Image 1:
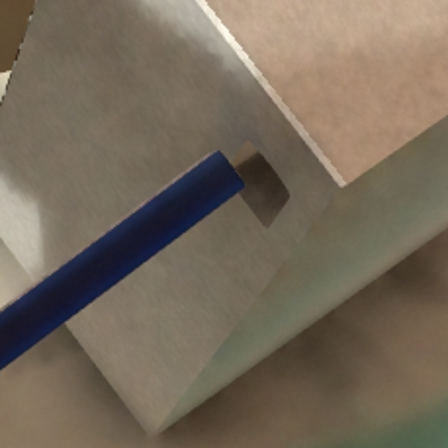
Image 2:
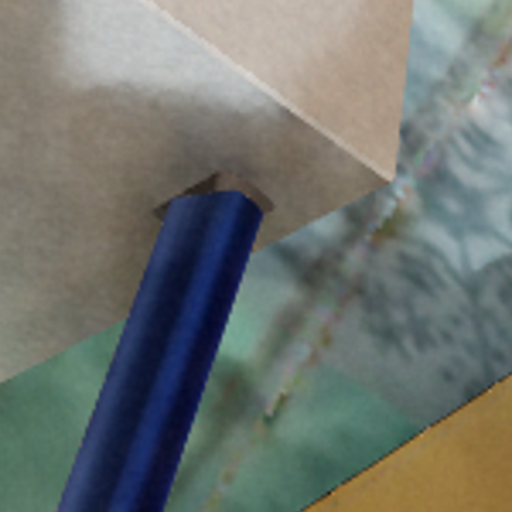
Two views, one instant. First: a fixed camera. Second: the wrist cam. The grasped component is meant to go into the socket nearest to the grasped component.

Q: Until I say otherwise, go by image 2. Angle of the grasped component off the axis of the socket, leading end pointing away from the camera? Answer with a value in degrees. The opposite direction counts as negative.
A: -10.9
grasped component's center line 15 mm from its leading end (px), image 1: (104, 261)
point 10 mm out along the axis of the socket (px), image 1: (178, 238)
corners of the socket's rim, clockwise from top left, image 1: (248, 136), (292, 194), (266, 230), (224, 174)
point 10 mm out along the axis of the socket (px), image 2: (197, 288)
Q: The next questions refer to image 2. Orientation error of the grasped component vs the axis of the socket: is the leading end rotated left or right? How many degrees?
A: 7.0 degrees right
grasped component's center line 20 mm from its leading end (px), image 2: (154, 387)
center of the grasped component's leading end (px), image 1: (227, 169)
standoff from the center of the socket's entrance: 3.1 mm
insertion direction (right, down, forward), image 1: [0.79, -0.53, 0.31]
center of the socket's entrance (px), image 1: (257, 184)
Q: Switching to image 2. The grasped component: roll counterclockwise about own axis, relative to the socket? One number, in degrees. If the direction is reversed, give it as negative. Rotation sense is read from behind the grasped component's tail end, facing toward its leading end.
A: -11.0
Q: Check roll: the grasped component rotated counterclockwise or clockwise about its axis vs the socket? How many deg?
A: 11.0 degrees clockwise
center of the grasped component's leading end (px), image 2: (218, 205)
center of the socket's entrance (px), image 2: (213, 209)
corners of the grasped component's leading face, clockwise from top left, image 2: (168, 197), (239, 187), (269, 213), (197, 222)
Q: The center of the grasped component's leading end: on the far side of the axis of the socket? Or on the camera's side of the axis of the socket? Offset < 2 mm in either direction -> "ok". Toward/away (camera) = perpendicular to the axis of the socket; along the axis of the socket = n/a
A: camera's side
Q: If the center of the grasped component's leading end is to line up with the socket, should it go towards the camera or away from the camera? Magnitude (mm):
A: 4.5 mm away
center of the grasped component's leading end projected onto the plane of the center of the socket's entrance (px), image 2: (223, 181)
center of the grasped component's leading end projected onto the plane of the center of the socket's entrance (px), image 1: (251, 152)
